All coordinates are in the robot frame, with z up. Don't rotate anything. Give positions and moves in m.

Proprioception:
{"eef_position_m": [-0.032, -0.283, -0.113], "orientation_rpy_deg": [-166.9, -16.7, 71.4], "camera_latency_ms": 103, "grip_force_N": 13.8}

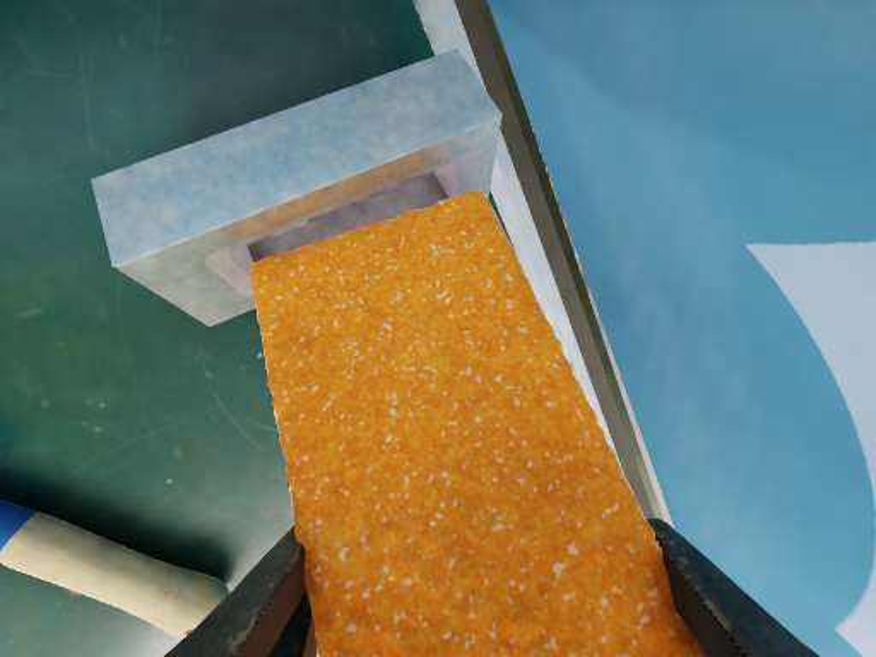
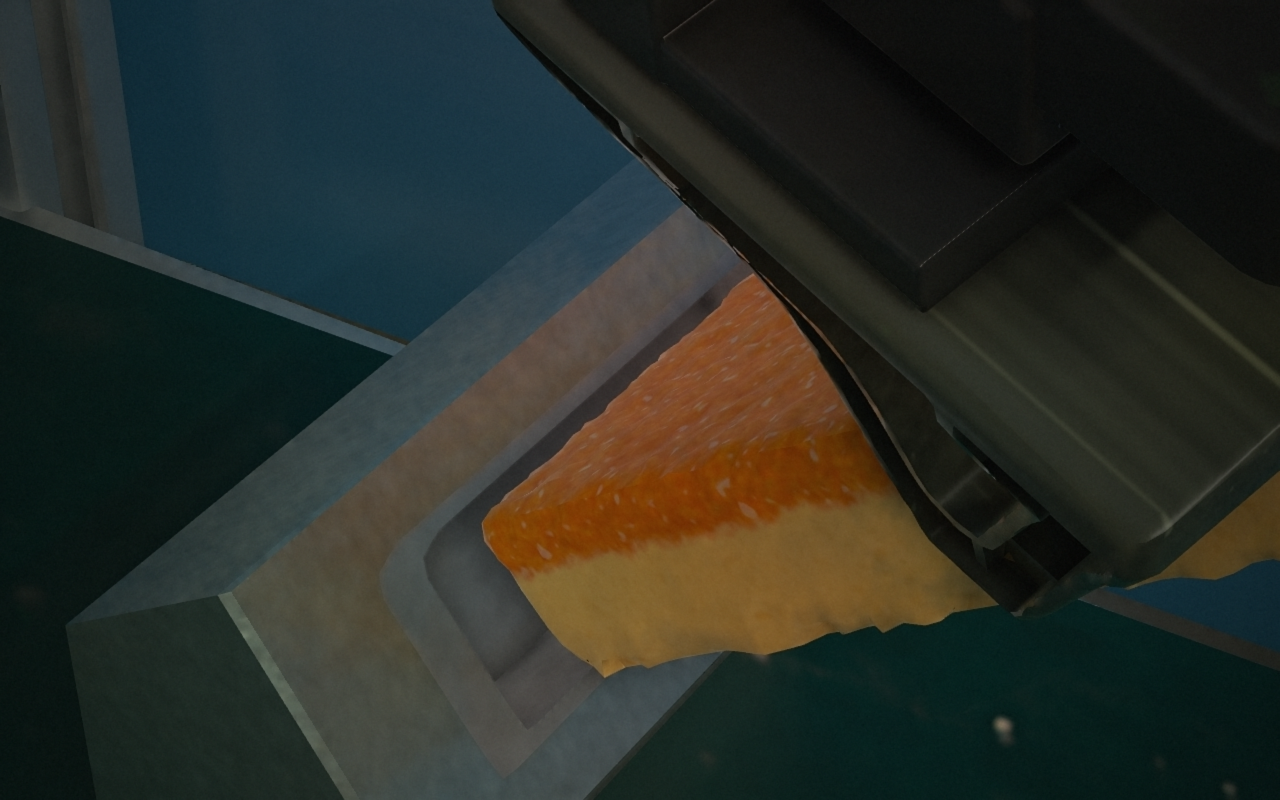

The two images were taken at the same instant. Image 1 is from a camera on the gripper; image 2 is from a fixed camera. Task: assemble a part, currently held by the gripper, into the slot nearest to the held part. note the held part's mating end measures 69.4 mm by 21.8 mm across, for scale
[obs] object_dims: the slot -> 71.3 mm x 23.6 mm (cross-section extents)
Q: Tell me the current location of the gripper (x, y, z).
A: [-0.032, -0.283, -0.113]
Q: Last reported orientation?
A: [-166.9, -16.7, 71.4]
